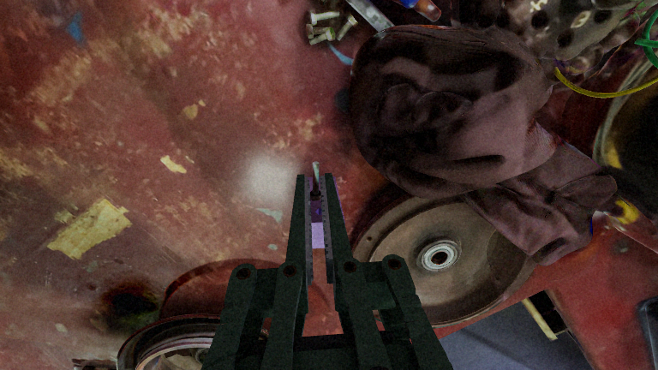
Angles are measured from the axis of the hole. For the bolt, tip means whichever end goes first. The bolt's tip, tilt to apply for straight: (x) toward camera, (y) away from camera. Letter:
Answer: x

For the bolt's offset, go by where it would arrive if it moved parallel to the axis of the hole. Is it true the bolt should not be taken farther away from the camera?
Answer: No

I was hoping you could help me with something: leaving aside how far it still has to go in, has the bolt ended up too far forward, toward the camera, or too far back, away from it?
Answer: forward

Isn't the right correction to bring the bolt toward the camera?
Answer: No

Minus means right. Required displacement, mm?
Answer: -4 mm

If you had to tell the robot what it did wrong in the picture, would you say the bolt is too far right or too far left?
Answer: I'd say it's too far left.

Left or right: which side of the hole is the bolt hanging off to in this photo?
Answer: left
